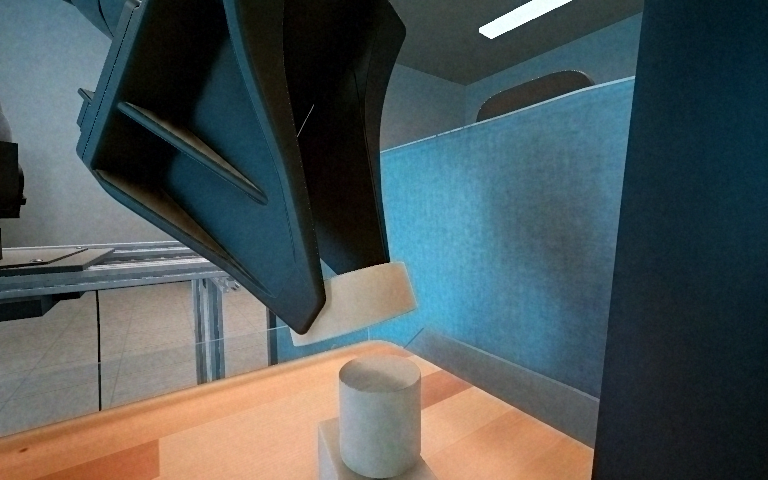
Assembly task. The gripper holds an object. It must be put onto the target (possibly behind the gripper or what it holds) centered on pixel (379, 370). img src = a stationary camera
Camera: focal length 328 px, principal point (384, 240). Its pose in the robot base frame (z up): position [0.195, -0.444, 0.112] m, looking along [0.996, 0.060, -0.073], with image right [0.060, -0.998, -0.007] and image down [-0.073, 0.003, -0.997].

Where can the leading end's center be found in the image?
(357, 325)

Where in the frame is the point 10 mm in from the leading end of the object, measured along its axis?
(349, 295)

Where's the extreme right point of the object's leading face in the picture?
(417, 307)

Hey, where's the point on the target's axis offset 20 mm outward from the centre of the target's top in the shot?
(379, 314)

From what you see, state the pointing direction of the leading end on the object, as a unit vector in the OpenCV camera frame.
[0.29, 0.94, -0.17]

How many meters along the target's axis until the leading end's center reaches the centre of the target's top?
0.0194 m

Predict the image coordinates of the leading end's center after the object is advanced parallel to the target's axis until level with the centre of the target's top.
(358, 384)

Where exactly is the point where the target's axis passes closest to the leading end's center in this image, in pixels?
(379, 316)

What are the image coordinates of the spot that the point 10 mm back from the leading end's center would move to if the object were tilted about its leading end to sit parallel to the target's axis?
(357, 294)

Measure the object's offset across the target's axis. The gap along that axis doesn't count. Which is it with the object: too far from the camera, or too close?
Too close to the camera, 9.2 mm.

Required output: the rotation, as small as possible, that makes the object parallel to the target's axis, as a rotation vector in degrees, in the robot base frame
[17, -13, 0]

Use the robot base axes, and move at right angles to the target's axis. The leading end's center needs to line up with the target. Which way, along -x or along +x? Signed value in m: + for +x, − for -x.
+0.0099

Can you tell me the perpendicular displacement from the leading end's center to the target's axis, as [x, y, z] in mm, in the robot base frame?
[9.9, -6.2, 0.0]

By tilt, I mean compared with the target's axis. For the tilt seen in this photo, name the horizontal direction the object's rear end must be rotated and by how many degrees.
Right, 16°

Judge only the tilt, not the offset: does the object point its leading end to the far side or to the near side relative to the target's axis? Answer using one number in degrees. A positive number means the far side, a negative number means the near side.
-15

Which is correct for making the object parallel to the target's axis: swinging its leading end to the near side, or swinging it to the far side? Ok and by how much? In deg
15 degrees to the far side

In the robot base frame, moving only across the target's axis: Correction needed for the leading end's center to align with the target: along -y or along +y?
-y
